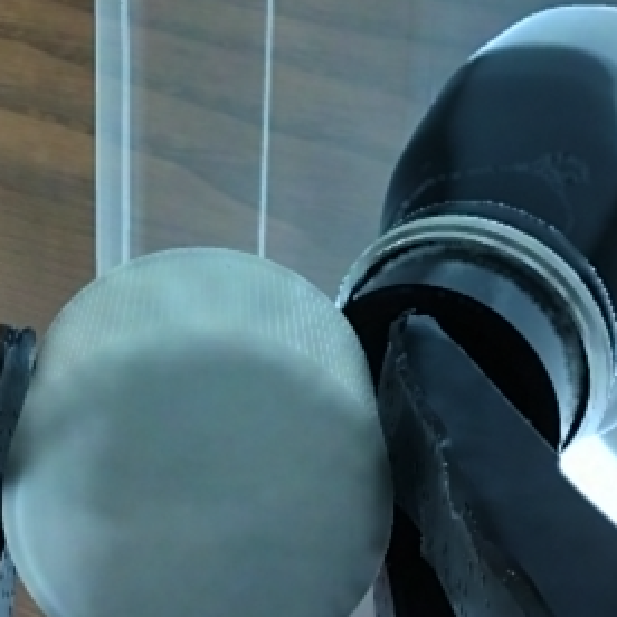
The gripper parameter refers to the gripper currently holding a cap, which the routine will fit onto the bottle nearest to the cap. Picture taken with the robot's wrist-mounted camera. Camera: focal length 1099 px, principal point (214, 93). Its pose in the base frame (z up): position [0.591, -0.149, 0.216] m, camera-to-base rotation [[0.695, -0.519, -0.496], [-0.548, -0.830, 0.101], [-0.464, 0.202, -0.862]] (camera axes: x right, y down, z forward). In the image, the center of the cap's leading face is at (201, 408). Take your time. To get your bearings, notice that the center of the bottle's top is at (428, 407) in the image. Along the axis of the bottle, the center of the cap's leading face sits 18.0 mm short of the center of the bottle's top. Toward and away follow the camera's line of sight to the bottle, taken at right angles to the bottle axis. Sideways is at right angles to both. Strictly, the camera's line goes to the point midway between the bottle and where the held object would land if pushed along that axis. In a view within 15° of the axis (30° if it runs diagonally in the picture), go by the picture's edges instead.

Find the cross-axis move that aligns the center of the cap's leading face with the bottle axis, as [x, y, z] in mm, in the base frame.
[8.5, -13.1, 0.0]

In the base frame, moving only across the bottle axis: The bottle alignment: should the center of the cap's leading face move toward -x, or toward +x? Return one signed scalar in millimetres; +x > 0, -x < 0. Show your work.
Move to the right ≈ 15.0 mm, along [0.31, -0.95, 0.00]
Move away from the viewer ≈ -4.0 mm, along [-0.95, -0.31, 0.00]
x: 15.0 × 0.31 + -4.0 × -0.95 = 8.4 mm
=> 8.4

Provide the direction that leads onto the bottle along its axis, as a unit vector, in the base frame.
[0.00, 0.00, -1.00]

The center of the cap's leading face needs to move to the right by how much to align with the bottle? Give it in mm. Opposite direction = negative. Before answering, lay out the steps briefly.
Leading end at (201, 408), bottle at (428, 407)
Gap along the axis ≈ 18.0 mm
Pushed straight on, it lands at (286, 327)
Its miss has a component of 159.6 px to the left
Scale that way ≈ 10.61 px/mm
Offset = 159.6 / 10.61 = 15.0 mm
=> 15.0
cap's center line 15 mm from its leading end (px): (197, 513)
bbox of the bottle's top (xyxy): [308, 286, 560, 527]
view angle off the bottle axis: 32°
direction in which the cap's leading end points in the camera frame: [0.00, -0.23, 0.97]
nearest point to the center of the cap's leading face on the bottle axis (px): (361, 507)
